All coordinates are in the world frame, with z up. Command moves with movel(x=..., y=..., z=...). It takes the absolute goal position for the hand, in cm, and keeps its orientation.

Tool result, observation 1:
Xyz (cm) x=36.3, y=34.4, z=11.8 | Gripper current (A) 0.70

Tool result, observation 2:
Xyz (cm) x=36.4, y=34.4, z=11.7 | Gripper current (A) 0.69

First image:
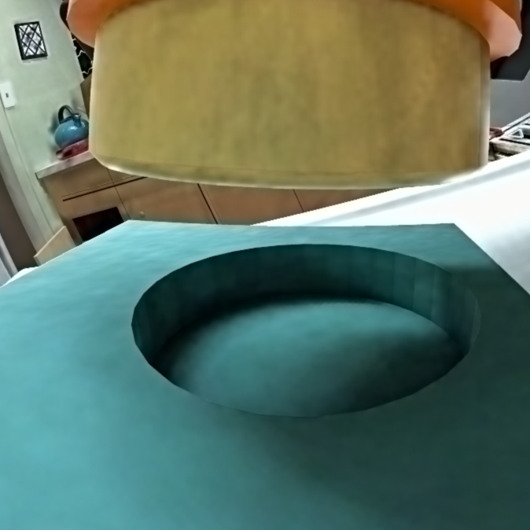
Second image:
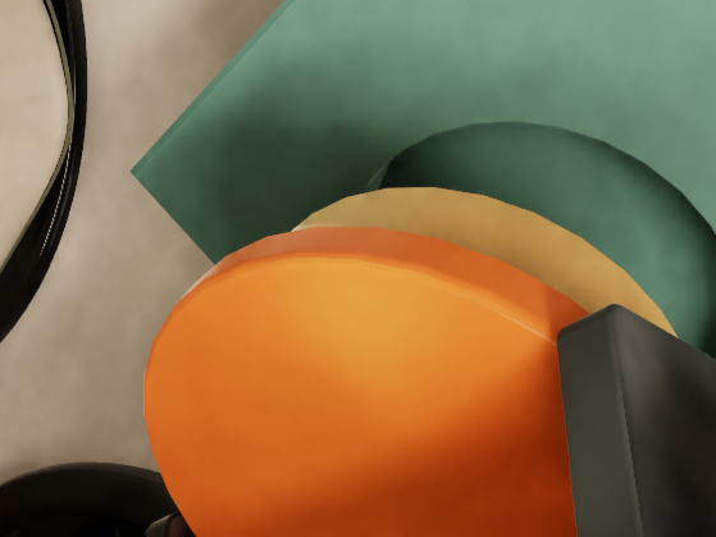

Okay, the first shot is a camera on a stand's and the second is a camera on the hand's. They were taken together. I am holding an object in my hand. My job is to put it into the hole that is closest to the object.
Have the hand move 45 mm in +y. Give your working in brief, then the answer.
Now at x=36.4, y=34.4, z=11.7
Move by x=0.0, y=4.5, z=0.0
x: 36.4 + 0.0 = 36.4
y: 34.4 + 4.5 = 38.9
z: 11.7 + 0.0 = 11.7
=> movel(x=36.4, y=38.9, z=11.7)
